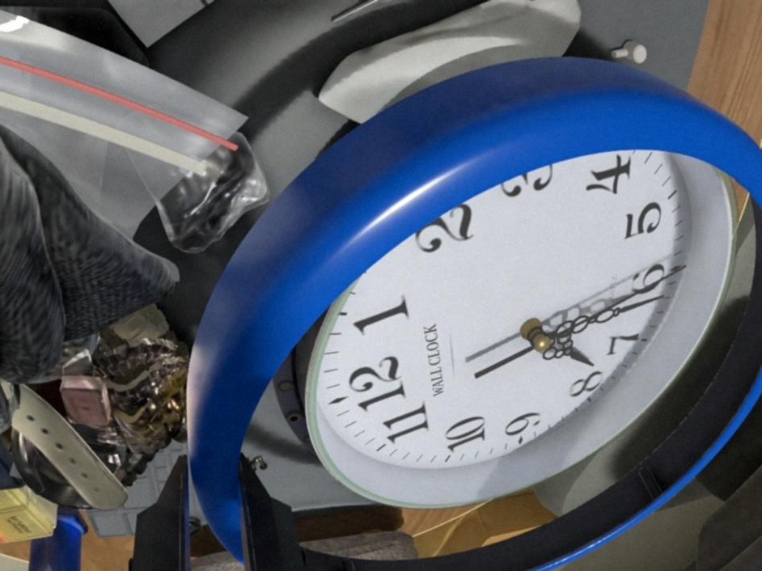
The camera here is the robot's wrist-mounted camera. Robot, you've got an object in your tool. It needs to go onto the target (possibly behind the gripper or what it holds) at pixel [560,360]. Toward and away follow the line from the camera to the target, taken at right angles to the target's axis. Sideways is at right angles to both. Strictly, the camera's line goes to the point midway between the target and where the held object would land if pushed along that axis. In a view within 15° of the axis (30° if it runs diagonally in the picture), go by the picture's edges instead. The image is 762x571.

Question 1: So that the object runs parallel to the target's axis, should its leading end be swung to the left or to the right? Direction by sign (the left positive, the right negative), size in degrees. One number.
2
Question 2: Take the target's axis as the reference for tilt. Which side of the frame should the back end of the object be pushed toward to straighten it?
Right
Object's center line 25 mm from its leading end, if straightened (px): (552, 449)
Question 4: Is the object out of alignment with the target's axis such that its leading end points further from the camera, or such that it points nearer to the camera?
Further
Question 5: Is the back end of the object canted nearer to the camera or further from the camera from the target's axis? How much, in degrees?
Nearer, 4°
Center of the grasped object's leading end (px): (521, 397)
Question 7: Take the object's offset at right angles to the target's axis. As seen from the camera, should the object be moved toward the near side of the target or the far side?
far
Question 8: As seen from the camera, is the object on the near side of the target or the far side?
near
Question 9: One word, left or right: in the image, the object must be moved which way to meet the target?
right
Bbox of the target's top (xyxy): [307, 102, 740, 510]
